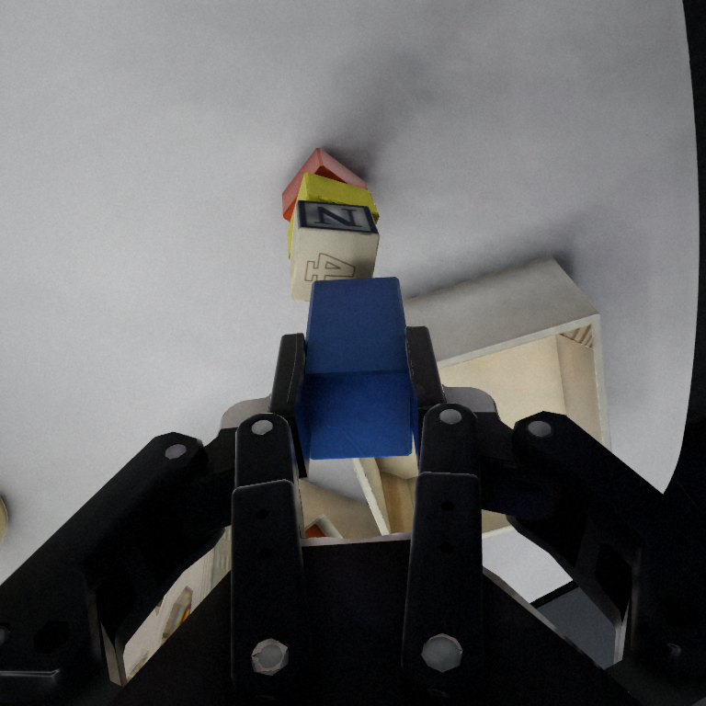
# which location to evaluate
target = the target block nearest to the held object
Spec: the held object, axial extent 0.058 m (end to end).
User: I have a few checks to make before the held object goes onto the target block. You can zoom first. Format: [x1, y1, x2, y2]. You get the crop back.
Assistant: [190, 130, 510, 450]
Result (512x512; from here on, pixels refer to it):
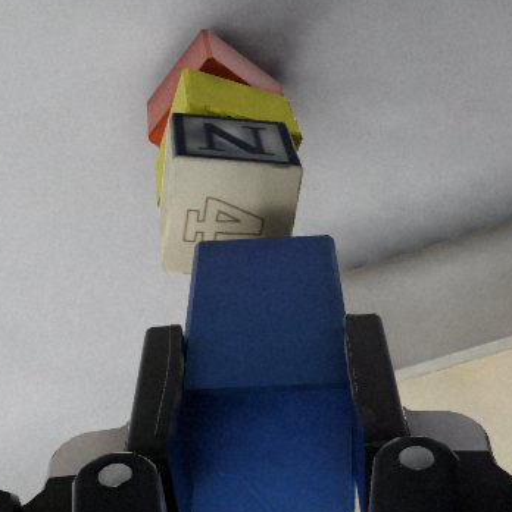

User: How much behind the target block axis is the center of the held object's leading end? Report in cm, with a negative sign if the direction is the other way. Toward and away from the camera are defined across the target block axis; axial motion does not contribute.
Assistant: 0.9

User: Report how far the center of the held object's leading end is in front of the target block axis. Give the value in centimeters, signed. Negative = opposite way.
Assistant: -0.9

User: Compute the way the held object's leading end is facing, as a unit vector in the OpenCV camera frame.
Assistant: [0.00, -0.52, 0.85]

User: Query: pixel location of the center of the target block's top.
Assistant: (231, 221)

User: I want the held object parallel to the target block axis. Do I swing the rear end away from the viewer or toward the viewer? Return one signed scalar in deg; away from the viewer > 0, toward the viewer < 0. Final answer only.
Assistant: 3

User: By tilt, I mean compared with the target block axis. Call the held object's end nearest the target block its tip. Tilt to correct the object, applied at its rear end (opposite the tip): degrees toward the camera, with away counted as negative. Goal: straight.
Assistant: -3°

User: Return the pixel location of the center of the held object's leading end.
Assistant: (266, 297)

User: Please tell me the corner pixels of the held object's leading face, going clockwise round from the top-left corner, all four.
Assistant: (192, 239), (333, 232), (335, 351), (204, 357)

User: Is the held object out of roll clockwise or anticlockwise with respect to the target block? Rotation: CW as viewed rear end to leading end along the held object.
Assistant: Anticlockwise

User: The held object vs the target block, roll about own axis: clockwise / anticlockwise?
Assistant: Anticlockwise

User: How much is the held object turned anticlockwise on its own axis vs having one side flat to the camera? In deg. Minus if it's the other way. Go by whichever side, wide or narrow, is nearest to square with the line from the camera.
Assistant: 2

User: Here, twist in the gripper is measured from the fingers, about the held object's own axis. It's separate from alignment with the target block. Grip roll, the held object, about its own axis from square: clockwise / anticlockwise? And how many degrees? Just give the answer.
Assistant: 1° clockwise

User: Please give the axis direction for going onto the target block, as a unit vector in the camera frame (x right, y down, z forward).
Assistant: [-0.11, -0.55, 0.83]

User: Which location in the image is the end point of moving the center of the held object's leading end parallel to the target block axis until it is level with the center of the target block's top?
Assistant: (256, 250)

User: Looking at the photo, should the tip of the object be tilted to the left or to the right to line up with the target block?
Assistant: To the left.

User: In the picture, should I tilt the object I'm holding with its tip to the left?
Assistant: Yes

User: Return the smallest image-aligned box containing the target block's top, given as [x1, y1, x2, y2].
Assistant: [161, 155, 305, 282]

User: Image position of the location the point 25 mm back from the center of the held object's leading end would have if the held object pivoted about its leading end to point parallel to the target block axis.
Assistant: (280, 361)

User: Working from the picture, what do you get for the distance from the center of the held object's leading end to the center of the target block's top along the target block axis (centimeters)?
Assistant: 2.2

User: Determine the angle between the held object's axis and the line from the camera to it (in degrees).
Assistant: 28
